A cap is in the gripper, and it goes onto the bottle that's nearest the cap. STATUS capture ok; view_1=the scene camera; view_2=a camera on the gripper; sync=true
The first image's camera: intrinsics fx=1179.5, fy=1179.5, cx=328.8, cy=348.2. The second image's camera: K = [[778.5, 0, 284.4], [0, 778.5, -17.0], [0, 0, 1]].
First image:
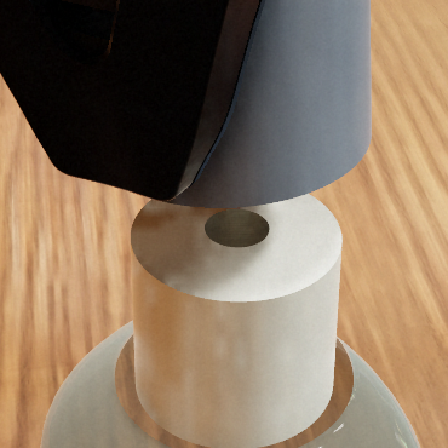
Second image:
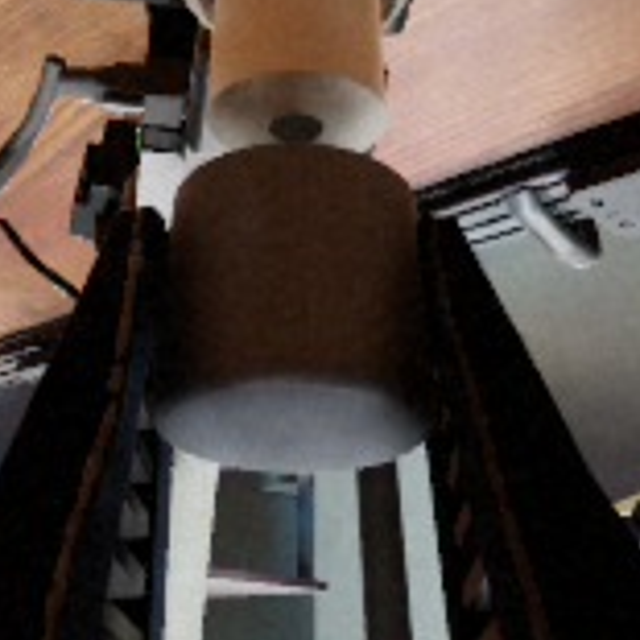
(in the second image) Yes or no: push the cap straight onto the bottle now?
No. Tilt the cap's back end 5° to the far side, pivoting on its leading end. Then slide it straight on.
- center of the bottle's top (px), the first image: (237, 228)
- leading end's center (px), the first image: (232, 133)
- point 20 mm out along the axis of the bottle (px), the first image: (239, 83)
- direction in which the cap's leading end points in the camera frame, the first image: [0.01, 0.77, 0.63]
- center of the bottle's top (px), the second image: (296, 128)
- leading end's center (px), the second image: (294, 213)
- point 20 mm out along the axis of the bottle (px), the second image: (295, 265)
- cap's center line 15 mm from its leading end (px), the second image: (294, 328)
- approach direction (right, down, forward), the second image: [0.02, -0.75, 0.66]
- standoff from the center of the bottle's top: 13.4 mm
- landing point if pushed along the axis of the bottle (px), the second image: (295, 125)
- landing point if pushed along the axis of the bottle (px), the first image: (231, 226)
